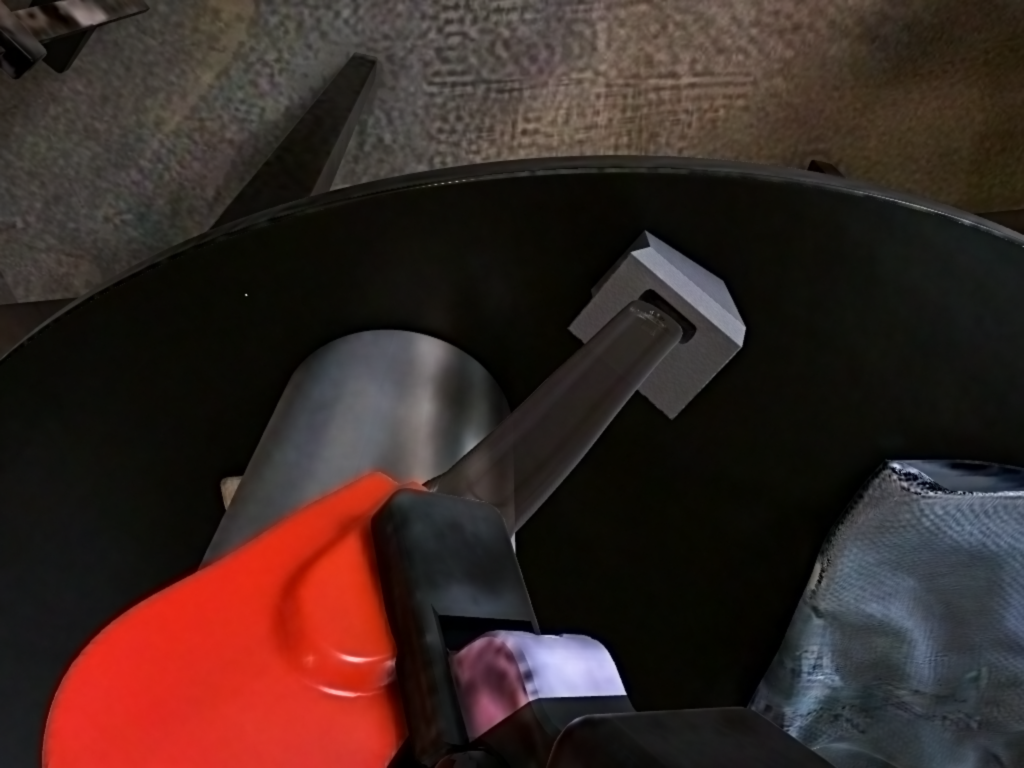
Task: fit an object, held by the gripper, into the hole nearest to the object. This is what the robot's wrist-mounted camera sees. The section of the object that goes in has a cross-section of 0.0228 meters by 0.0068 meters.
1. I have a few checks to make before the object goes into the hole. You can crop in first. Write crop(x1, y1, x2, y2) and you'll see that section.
crop(600, 240, 730, 370)
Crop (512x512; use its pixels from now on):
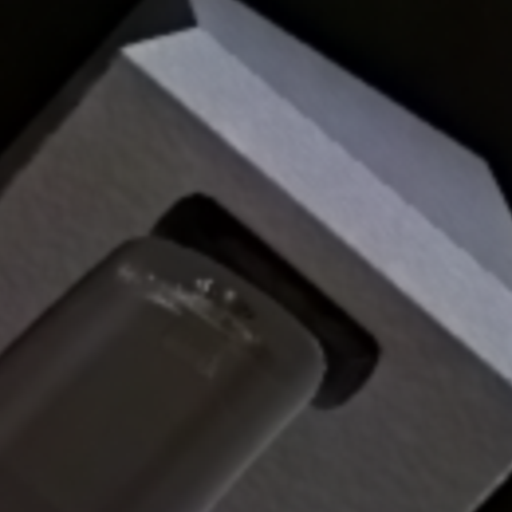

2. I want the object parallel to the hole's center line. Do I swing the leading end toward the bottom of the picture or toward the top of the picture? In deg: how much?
5° down

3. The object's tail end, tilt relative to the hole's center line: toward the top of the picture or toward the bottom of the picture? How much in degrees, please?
5° down

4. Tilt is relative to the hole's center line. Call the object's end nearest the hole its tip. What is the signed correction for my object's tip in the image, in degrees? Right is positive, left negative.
-4°

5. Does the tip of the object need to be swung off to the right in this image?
No.

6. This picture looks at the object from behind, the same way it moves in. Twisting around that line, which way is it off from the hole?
Counterclockwise.

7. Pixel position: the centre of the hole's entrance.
x=260, y=302

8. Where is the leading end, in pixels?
x=232, y=305

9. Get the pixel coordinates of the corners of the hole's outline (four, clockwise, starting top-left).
x=192, y=179, x=394, y=352, x=328, y=424, x=129, y=252

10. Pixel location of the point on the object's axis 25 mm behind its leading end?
x=173, y=364

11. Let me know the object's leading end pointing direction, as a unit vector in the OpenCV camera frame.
[0.38, -0.28, 0.88]

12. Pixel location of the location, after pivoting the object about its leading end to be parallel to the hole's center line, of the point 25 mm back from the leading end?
x=192, y=342

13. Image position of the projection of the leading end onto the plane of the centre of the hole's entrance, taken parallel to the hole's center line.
x=236, y=301

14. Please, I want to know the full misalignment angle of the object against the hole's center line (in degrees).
6
